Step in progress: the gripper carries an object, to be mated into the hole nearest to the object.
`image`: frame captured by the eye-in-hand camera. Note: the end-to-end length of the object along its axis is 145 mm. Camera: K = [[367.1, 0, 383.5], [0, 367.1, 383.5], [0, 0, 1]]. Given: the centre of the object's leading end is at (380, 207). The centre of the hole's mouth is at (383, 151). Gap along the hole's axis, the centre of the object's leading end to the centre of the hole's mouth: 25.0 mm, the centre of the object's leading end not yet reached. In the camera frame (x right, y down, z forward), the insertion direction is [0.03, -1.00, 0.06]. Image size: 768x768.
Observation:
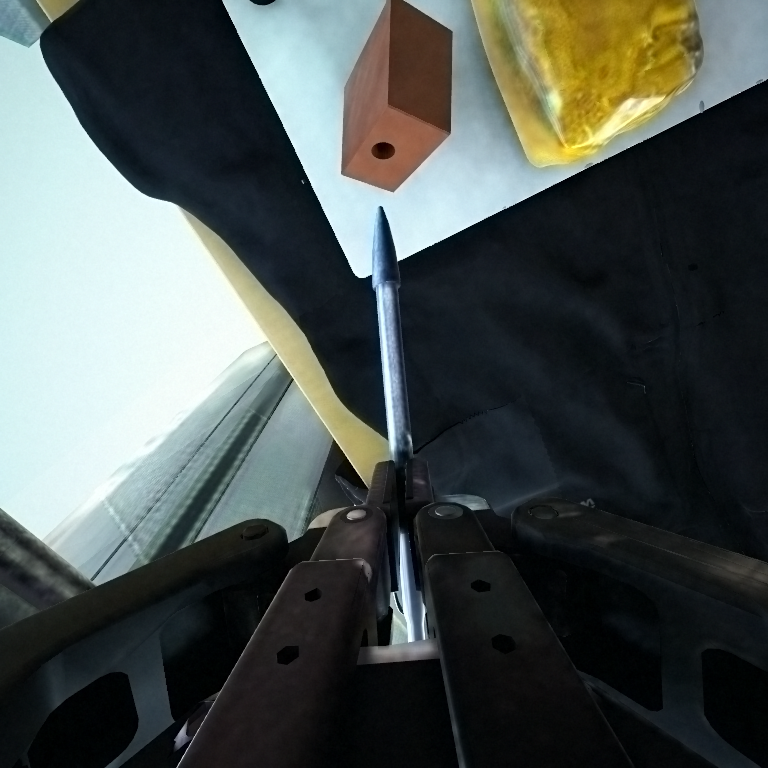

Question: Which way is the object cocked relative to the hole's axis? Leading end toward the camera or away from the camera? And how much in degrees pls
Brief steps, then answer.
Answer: Leading end at (380, 207)
50 mm back along its center line: (391, 345)
If it were straight, that would be at (375, 347)
The difference has a component of 1.9 px toward the camera
At about 0.49 px/mm, that's 1.9 / 0.49 = 3.9 mm
Its rear end leans asin(3.9 / 50) = 4° that way, so its leading end points away from the camera
Answer: 4 degrees away
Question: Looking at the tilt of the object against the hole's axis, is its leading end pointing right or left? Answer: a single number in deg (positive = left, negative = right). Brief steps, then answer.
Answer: Leading end at (380, 207)
50 mm back along its center line: (391, 345)
If it were straight, that would be at (375, 347)
The difference has a component of 15.6 px right
At about 2.94 px/mm, that's 15.6 / 2.94 = 5.3 mm
Its rear end leans asin(5.3 / 50) = 6° that way, so its leading end points left
Answer: +6
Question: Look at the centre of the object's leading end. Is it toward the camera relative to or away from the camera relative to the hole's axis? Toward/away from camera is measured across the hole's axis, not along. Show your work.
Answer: Leading end at (380, 207), hole at (383, 151)
Gap along the axis ≈ 25.0 mm
Pushed straight in, it lands at (382, 140)
Its miss has a component of 10.7 px toward the camera
Scale that way ≈ 1.94 px/mm
Offset = 10.7 / 1.94 = 5.5 mm
Answer: toward
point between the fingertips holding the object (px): (404, 490)
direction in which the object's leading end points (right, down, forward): [-0.08, -0.99, 0.14]
